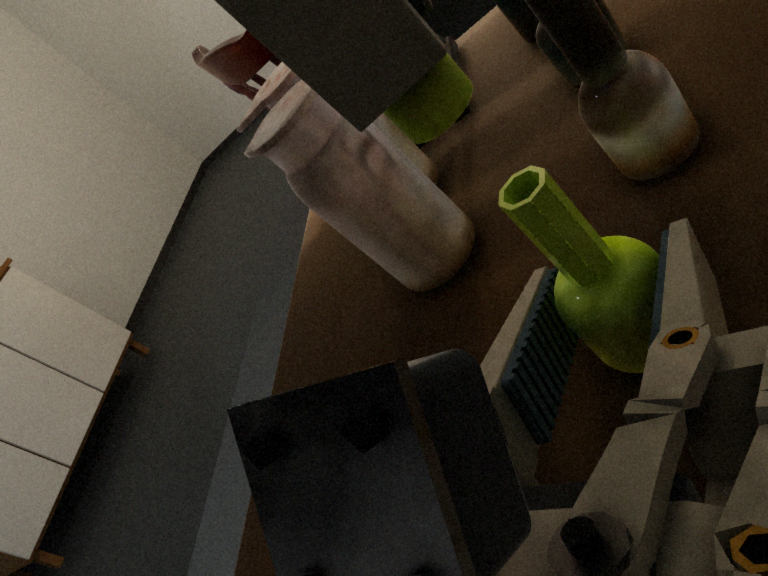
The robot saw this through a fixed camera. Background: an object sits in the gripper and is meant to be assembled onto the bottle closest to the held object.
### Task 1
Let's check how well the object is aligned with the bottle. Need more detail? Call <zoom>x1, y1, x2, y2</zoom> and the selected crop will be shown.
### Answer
<zoom>410, 50, 630, 270</zoom>
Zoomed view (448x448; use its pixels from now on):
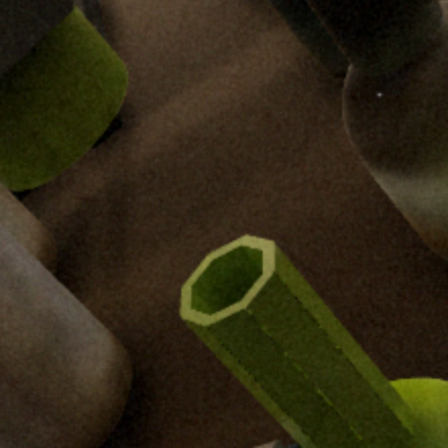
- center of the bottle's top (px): (225, 279)
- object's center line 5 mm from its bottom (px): (34, 95)
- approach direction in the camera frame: [0.68, 0.53, 0.51]
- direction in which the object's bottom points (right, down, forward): [0.69, 0.54, 0.49]
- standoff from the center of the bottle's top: 26.5 mm
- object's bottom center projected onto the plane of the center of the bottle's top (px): (213, 291)
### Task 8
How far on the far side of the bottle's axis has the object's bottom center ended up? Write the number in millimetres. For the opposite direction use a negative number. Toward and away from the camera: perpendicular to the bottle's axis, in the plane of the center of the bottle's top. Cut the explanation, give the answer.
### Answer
-0.1
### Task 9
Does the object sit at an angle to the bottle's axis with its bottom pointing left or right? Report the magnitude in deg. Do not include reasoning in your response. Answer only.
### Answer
right, 0.4 degrees
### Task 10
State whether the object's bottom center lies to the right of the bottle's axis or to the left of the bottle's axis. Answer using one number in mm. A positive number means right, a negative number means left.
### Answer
-1.8
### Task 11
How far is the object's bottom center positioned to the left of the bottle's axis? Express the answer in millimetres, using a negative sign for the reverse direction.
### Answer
1.8
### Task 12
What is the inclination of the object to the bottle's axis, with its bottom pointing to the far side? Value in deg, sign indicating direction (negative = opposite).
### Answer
-1.1
